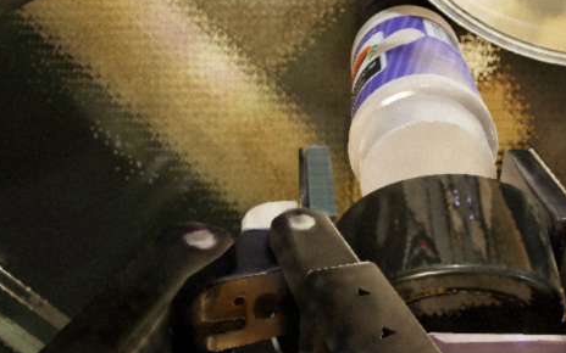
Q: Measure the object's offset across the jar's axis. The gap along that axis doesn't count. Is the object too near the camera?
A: Yes

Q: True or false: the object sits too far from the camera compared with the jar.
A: False

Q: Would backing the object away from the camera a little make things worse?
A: No

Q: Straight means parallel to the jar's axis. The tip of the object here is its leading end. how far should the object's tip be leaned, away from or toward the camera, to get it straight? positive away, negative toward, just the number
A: +22°

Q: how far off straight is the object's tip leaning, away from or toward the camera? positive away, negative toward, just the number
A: -22°
